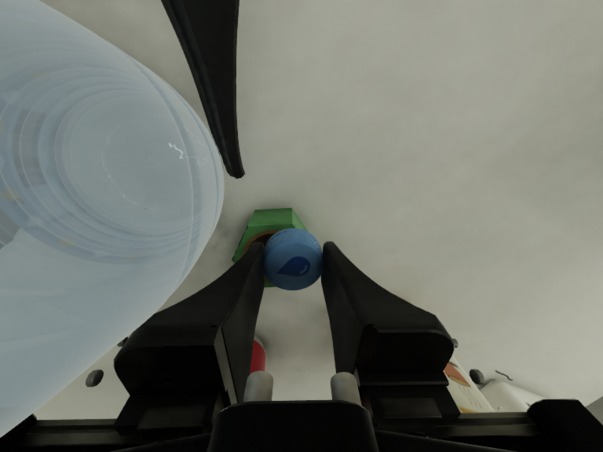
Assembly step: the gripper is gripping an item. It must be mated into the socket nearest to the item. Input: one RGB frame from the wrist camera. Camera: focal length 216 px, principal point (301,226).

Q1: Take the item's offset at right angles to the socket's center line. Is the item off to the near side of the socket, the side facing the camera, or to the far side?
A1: near

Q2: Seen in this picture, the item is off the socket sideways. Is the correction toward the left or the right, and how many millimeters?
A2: Toward the left, 10.9 mm

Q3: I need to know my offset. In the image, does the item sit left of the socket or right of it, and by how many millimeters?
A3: Right of it, 10.9 mm
